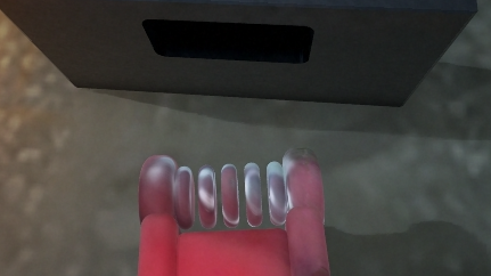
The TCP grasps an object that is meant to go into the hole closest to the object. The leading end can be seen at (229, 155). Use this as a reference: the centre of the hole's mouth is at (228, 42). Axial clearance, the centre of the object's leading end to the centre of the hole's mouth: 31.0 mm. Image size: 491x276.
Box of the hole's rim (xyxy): [139, 18, 315, 64]
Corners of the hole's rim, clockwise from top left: (139, 18), (315, 26), (307, 64), (157, 56)
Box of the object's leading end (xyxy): [148, 142, 311, 167]
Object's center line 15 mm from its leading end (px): (231, 213)
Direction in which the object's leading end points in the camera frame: [-0.02, -0.83, 0.56]
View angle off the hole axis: 65°
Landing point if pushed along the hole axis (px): (239, 44)
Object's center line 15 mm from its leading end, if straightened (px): (224, 216)
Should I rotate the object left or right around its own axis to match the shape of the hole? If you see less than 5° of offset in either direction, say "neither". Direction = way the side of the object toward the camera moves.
neither
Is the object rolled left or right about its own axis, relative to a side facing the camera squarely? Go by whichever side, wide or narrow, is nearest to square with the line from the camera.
Left
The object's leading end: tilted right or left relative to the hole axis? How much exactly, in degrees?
Left, 6°
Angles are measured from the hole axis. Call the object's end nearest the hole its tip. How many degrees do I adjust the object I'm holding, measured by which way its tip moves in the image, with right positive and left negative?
6°
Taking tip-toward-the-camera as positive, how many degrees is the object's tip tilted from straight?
-12 degrees
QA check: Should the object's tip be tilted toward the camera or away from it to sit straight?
The tip should be tilted 12° toward the camera.
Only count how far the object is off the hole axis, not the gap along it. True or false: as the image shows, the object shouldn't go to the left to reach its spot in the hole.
False
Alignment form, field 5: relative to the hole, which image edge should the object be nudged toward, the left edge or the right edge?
Left edge
